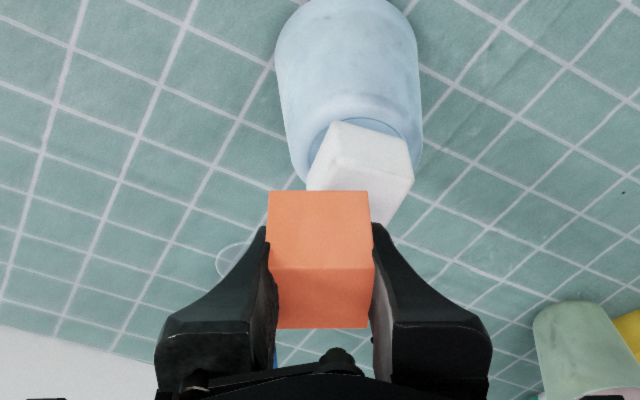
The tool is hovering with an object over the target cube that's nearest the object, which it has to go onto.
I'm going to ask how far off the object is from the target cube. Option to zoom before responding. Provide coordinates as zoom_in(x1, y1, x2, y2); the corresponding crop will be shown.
zoom_in(80, 40, 430, 390)
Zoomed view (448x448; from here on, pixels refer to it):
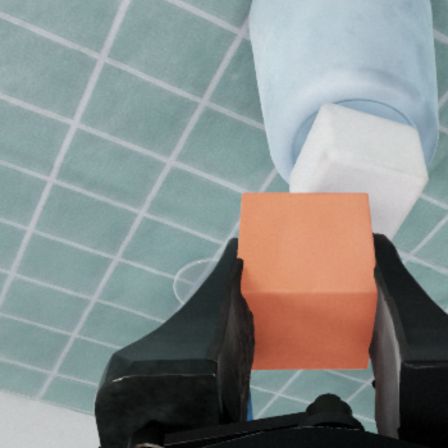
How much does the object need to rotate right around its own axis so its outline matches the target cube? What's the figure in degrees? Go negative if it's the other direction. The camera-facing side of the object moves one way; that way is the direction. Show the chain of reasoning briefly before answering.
Across its leading end, its midline runs from (244, 234) to (363, 234)
Matched to the target cube, that would run from (247, 220) to (359, 247)
So it's rolled about 19° left
Answer: +19
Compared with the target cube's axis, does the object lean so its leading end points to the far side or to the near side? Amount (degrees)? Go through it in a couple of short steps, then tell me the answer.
If it were straight, the object would be seen about 45° from end-on
It's seen about 47° from end-on
Its rear end leans 47 - 45 = 2° to the far side, so its leading end points to the near side
Answer: near side, 2°
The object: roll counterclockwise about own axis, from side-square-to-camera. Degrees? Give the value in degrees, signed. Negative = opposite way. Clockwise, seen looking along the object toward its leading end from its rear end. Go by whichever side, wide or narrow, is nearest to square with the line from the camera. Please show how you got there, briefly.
Across its leading end, its midline runs from (244, 234) to (363, 234)
Square to the camera, that would run from (244, 235) to (363, 233)
So it's rolled about 1° clockwise
Answer: -1
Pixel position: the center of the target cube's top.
(358, 207)
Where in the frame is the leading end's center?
(304, 234)
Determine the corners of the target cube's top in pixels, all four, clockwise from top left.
(328, 153), (430, 181), (384, 254), (289, 232)
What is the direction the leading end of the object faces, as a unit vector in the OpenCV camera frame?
[-0.01, -0.71, 0.71]
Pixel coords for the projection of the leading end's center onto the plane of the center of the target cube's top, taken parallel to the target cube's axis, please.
(303, 209)
